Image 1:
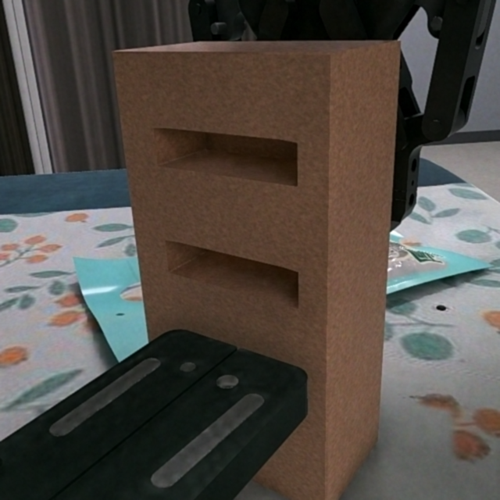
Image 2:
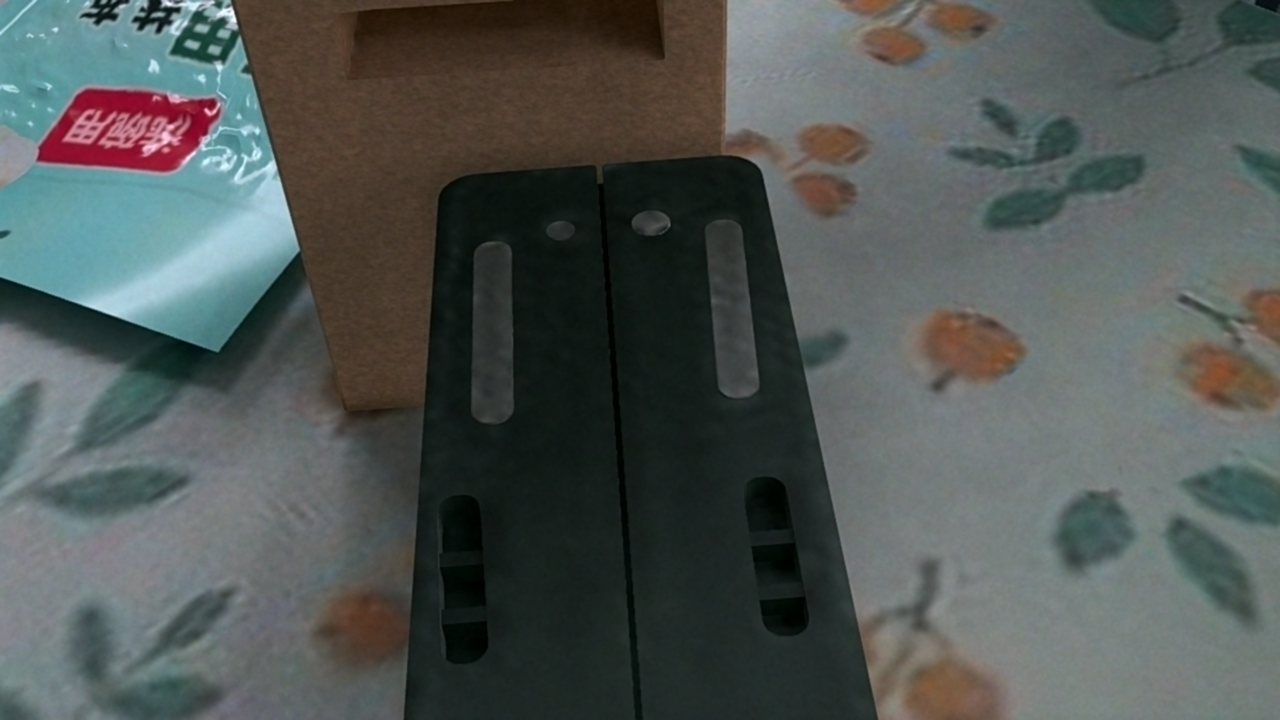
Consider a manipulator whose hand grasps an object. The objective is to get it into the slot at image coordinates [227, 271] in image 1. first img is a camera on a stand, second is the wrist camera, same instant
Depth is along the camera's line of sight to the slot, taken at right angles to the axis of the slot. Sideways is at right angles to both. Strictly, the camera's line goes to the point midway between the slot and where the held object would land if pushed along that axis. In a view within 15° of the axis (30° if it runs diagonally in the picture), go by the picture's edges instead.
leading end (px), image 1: (240, 363)
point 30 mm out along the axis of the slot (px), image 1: (175, 304)
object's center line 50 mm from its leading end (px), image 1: (141, 447)
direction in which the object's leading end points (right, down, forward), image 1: [0.57, -0.34, 0.75]
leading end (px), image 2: (601, 192)
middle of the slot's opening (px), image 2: (502, 36)
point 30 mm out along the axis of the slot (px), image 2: (501, 129)
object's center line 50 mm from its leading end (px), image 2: (614, 377)
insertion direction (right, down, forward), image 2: [-0.07, -0.71, 0.71]
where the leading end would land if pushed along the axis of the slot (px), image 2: (597, 140)
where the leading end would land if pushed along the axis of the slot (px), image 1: (266, 341)
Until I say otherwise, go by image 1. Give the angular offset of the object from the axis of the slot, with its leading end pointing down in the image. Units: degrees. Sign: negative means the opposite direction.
0
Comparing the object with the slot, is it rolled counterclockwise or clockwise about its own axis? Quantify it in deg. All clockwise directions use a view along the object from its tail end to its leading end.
counterclockwise, 1°
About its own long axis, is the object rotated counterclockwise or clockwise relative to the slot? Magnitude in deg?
counterclockwise, 1°
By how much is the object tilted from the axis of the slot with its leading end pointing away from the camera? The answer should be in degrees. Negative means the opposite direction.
0
